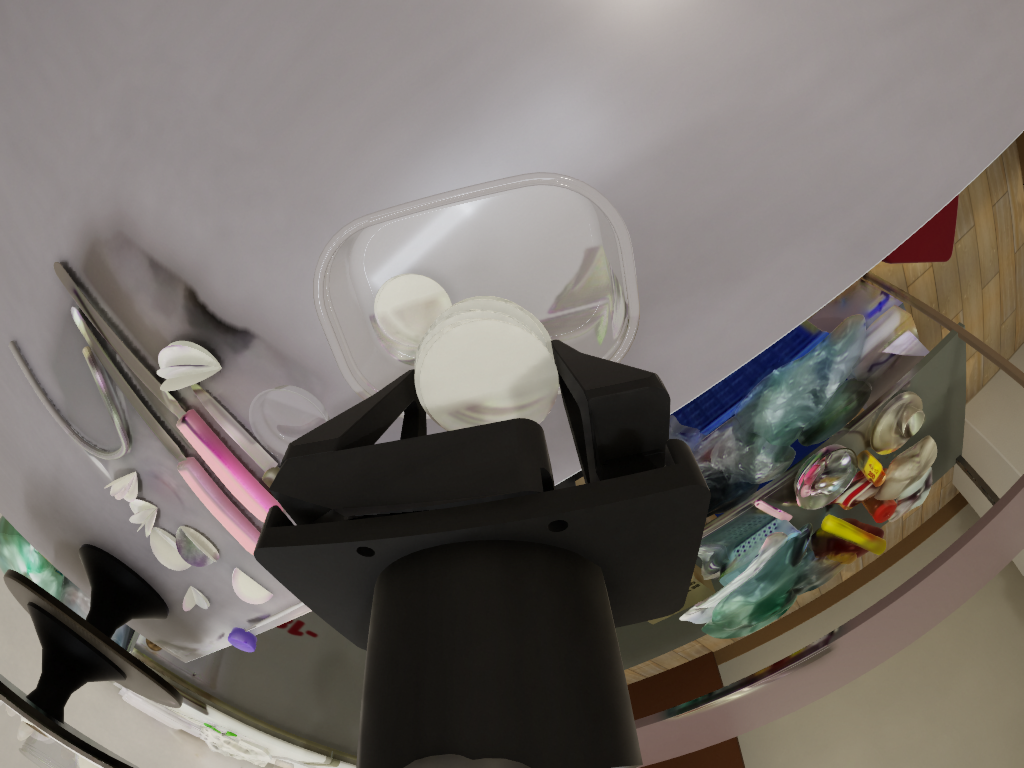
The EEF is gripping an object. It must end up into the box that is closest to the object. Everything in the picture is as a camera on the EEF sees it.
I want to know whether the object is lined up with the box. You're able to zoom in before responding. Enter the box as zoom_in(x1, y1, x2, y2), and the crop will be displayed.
zoom_in(220, 0, 850, 630)
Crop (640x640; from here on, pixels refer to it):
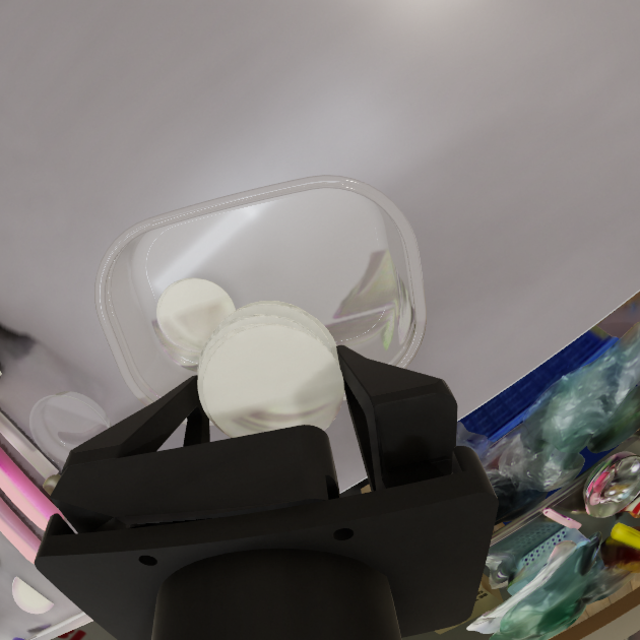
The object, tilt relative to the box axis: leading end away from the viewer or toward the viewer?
away
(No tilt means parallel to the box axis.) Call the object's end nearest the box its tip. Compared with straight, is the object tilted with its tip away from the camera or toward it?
It's tilted with its tip away from the camera.
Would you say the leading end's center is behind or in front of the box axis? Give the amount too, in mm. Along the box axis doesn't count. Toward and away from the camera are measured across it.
behind, 17.2 mm
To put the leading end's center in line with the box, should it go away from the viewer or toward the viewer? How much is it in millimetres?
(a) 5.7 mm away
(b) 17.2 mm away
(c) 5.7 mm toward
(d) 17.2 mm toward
d
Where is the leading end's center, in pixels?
[271, 357]
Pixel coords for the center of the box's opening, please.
[257, 315]
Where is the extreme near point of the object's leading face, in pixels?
[279, 299]
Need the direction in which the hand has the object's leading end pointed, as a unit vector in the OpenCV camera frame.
[-0.02, -0.46, 0.89]
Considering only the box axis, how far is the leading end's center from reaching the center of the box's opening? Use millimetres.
3.6 mm
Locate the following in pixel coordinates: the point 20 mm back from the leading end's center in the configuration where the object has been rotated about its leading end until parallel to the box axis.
[269, 381]
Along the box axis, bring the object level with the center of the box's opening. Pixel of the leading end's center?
[272, 354]
